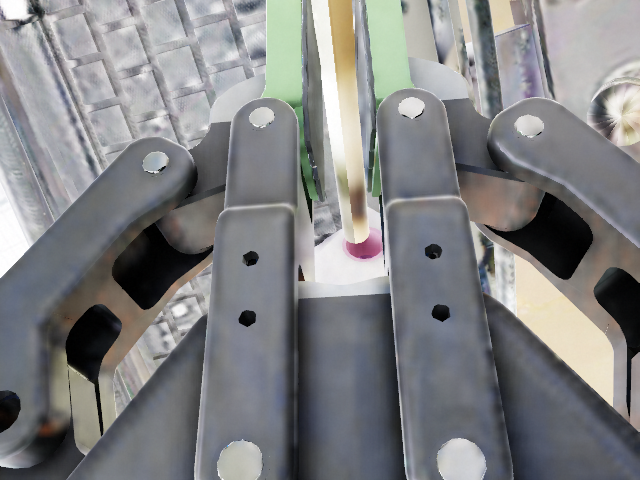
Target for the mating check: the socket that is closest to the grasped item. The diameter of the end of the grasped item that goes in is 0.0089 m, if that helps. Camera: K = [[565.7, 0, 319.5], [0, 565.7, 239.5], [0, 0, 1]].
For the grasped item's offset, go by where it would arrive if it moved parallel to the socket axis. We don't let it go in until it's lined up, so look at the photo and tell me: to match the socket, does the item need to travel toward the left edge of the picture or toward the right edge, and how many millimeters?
Toward the right edge, 2 mm

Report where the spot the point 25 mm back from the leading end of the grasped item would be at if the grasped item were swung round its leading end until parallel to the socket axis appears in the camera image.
(351, 181)

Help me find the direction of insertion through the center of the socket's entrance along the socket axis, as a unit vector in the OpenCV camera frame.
[0.12, 0.63, 0.77]

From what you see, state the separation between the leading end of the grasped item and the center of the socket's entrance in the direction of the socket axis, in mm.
6

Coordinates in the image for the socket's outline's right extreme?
(383, 242)

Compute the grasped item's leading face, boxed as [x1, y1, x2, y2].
[343, 222, 369, 243]

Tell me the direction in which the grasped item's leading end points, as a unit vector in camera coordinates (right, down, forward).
[0.11, 0.58, 0.80]

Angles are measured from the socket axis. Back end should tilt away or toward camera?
away

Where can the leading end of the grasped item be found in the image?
(356, 232)

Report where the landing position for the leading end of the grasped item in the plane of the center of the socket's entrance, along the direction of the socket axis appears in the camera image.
(357, 244)

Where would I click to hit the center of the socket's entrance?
(364, 243)

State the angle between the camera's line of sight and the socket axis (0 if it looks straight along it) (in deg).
39
